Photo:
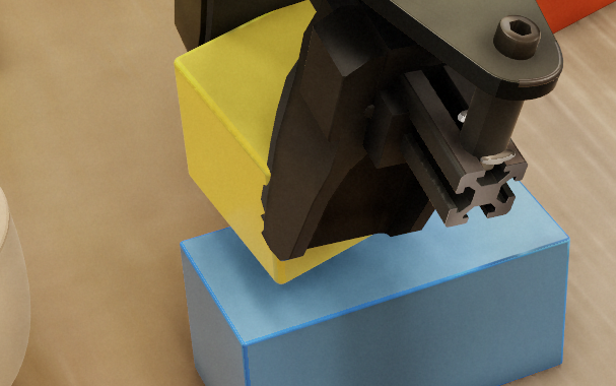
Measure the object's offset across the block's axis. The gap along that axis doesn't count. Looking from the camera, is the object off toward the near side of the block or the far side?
Far side
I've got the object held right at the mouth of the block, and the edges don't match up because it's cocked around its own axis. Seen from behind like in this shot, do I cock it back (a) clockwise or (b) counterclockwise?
a
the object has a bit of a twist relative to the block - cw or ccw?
ccw
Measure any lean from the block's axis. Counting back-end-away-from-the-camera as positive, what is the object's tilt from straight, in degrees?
-14 degrees
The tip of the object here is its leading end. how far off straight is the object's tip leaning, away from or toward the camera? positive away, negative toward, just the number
+14°
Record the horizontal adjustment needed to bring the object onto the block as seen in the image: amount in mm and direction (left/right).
11.6 mm right
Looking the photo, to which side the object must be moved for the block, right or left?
Right
